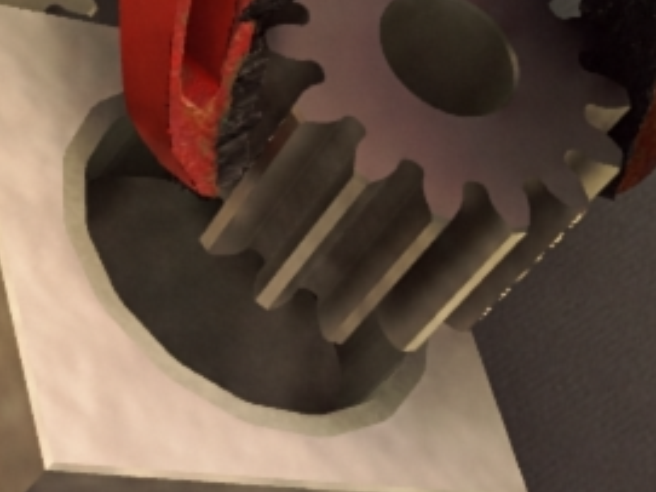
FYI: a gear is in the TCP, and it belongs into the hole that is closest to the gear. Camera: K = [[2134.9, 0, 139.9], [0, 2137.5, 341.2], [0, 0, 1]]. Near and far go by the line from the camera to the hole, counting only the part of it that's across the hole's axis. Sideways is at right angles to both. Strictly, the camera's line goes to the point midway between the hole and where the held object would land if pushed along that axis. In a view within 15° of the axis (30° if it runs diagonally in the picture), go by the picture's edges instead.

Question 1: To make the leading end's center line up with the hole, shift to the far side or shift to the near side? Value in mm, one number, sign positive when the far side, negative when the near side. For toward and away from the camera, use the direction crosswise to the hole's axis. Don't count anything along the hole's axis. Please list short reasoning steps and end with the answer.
Leading end at (345, 185), hole at (252, 251)
Gap along the axis ≈ 14.8 mm
Pushed straight in, it lands at (276, 259)
Its miss has a component of 10.1 px to the far side
Scale that way ≈ 5.57 px/mm
Offset = 10.1 / 5.57 = 1.8 mm
Answer: -1.8
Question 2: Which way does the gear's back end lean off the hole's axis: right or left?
left
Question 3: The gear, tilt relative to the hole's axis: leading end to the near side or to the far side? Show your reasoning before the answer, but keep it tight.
If it were straight, the gear would be seen about 53° from end-on
It's seen about 42° from end-on
Its back end leans 53 - 42 = 11° to the near side, so its leading end points to the far side
Answer: far side
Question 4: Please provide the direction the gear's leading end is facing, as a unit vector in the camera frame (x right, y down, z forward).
[-0.34, 0.47, 0.81]
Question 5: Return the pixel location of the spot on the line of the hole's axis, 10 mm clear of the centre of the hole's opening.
(297, 201)
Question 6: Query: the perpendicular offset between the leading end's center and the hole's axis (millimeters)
3.3 mm
